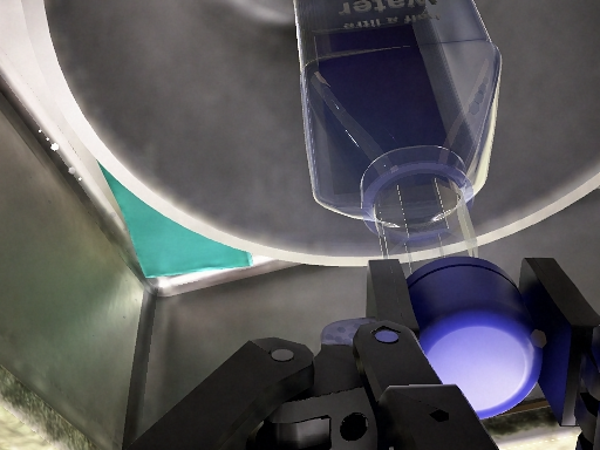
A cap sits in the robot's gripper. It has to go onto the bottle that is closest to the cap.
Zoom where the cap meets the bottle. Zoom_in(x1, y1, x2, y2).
zoom_in(290, 140, 600, 450)
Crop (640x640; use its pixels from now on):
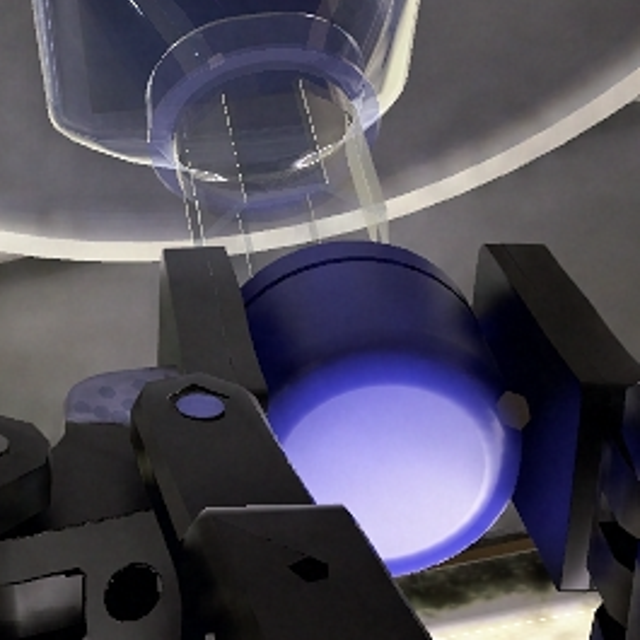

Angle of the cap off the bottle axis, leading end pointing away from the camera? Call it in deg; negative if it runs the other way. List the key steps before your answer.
If it were straight, the cap would be seen about 55° from end-on
It's seen about 33° from end-on
Its rear end leans 55 - 33 = 22° towards the camera, so its leading end points away from the camera
So: 22

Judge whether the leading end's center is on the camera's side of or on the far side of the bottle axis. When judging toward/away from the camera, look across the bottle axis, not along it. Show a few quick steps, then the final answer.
Leading end at (343, 359), bottle at (292, 251)
Gap along the axis ≈ 19.0 mm
Pushed straight on, it lands at (312, 238)
Its miss has a component of 8.2 px towards the camera
Scale that way ≈ 4.99 px/mm
Offset = 8.2 / 4.99 = 1.6 mm
So: camera's side

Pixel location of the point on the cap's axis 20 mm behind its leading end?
(375, 459)

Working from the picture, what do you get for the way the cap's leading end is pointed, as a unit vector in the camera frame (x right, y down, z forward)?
[0.03, -0.41, 0.91]

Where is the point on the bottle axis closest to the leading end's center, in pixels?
(321, 372)

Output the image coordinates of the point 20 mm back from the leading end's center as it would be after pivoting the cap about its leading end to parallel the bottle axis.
(381, 509)
